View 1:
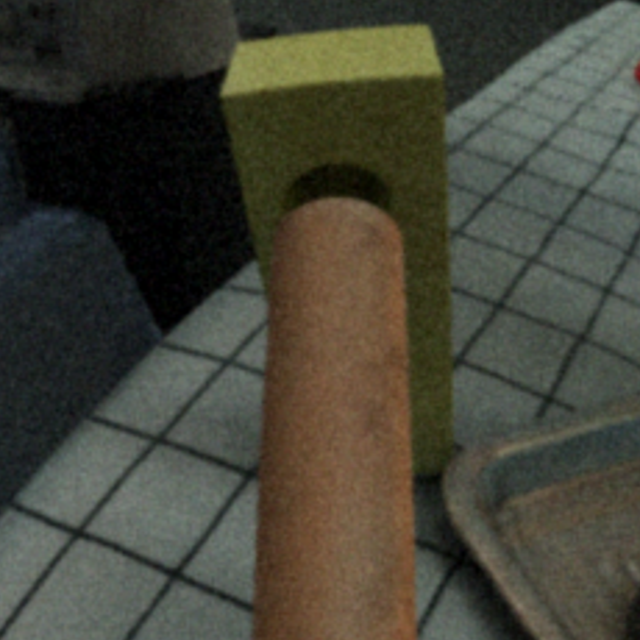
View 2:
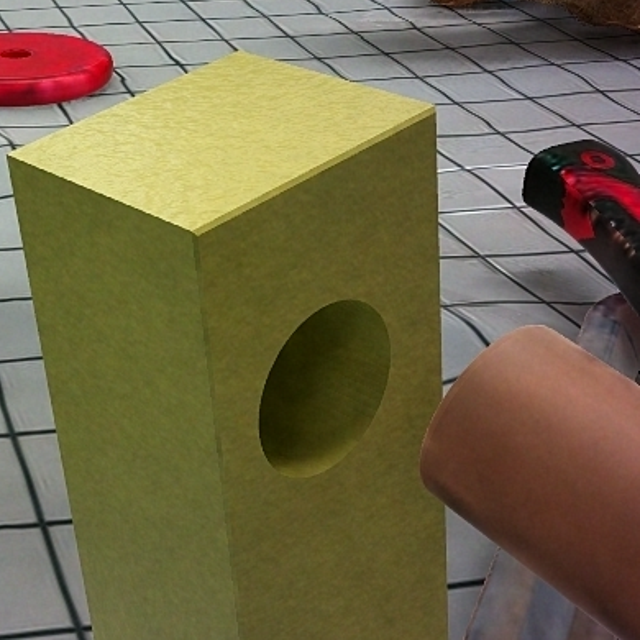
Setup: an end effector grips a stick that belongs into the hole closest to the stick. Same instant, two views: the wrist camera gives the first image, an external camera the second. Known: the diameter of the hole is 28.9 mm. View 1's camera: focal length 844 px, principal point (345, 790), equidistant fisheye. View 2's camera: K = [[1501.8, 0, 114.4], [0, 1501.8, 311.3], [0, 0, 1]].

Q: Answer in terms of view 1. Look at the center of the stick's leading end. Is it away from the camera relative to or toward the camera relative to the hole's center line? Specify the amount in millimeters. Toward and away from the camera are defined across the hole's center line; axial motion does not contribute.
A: 9.0 mm toward
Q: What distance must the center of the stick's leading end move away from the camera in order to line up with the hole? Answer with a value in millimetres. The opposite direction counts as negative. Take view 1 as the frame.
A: 9.0
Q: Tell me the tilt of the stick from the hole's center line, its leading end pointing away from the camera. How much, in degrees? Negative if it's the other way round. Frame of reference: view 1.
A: -13
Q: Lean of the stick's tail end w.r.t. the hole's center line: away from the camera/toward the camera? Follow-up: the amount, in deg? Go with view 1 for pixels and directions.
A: 13° away
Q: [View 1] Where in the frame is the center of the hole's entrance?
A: (337, 212)
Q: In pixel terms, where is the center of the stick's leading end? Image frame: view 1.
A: (337, 240)
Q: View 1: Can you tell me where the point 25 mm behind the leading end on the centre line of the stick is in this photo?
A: (336, 323)
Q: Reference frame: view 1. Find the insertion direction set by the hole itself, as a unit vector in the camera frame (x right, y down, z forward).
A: [0.00, -0.93, 0.37]
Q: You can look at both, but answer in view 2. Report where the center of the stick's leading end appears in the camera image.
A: (484, 407)
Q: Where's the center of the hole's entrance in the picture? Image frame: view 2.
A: (326, 389)
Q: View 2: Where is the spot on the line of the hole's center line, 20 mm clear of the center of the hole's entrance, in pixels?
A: (429, 439)
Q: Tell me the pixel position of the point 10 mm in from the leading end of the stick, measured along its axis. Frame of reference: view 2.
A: (542, 448)
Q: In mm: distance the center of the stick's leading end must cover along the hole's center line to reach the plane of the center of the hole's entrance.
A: 28.9 mm
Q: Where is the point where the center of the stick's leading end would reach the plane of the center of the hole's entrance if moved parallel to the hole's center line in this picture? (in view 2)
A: (328, 337)
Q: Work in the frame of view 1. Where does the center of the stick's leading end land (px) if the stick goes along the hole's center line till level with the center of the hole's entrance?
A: (338, 182)
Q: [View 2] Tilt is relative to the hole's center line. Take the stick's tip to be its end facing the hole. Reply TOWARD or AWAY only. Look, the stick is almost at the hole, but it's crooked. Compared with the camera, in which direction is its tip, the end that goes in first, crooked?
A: TOWARD
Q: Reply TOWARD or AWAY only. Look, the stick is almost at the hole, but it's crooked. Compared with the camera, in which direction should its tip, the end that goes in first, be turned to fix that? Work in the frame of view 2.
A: AWAY
